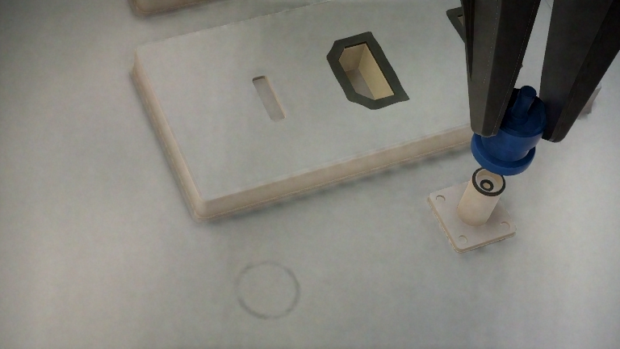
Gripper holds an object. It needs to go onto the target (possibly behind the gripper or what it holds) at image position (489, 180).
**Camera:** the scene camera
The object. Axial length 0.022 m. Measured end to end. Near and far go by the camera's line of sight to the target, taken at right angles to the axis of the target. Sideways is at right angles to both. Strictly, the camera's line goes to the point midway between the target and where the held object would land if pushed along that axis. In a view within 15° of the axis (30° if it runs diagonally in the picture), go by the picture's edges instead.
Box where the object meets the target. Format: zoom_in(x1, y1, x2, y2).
zoom_in(370, 50, 560, 240)
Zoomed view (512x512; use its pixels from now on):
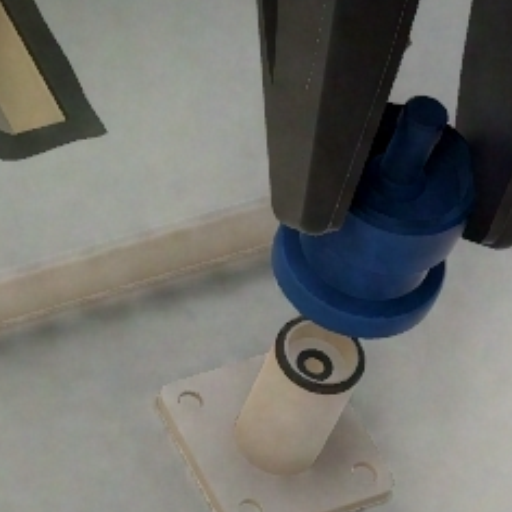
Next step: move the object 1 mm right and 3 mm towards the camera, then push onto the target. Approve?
No. That move goes the wrong way. Shift the object 1 mm right and 3 mm away from the camera. Then slide it straight on.
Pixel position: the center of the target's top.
(321, 351)
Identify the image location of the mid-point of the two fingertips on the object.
(401, 234)
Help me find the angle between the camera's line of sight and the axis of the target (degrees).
37
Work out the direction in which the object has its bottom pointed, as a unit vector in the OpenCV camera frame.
[-0.12, 0.55, 0.83]
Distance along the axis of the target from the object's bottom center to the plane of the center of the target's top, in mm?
16 mm
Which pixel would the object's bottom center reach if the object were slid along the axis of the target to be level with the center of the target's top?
(302, 371)
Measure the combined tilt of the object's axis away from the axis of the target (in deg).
1
